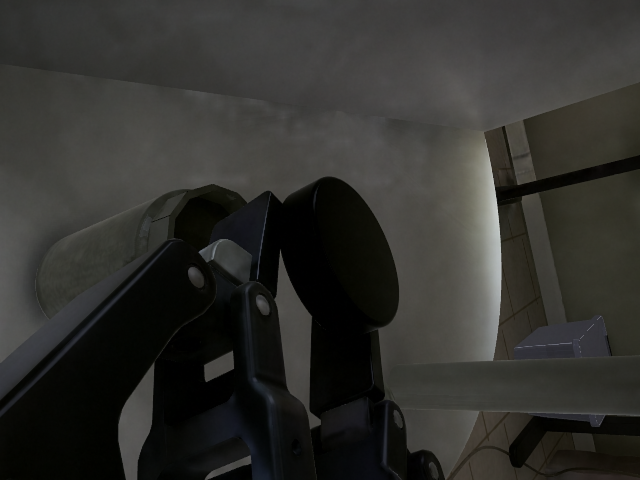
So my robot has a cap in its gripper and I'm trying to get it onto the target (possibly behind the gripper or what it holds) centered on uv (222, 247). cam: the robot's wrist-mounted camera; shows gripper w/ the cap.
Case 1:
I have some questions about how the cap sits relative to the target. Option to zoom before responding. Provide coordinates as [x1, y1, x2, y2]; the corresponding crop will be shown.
[90, 90, 480, 480]
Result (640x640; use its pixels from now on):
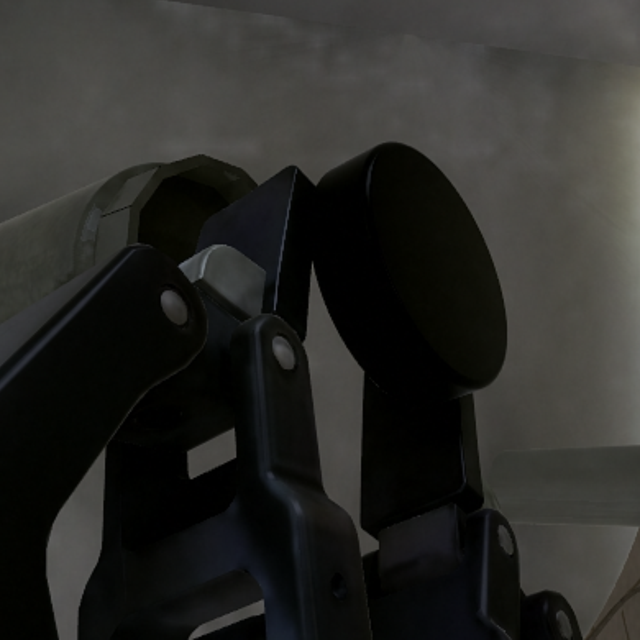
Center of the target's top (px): (217, 258)
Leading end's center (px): (388, 284)
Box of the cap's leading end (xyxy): [307, 167, 456, 408]
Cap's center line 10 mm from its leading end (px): (435, 263)
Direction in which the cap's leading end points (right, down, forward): [-0.81, 0.37, 0.46]
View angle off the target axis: 40.2 degrees
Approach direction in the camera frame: [-0.75, 0.18, 0.63]
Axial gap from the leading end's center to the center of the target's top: 27.8 mm
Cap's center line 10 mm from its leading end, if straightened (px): (432, 275)
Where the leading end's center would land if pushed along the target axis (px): (281, 305)
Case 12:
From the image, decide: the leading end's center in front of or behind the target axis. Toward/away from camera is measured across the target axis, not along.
Behind
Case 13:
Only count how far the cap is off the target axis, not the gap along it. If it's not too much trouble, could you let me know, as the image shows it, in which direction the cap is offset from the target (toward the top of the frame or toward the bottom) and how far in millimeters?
Toward the bottom of the frame, 11.6 mm
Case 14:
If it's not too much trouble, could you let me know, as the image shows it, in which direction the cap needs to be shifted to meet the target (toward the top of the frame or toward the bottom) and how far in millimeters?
Toward the top of the frame, 11.6 mm
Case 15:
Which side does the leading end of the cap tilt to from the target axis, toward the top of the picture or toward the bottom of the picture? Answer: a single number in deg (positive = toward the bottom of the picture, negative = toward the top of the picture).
9.9
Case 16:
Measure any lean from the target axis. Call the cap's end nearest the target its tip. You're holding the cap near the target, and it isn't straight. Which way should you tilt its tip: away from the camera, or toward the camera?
away
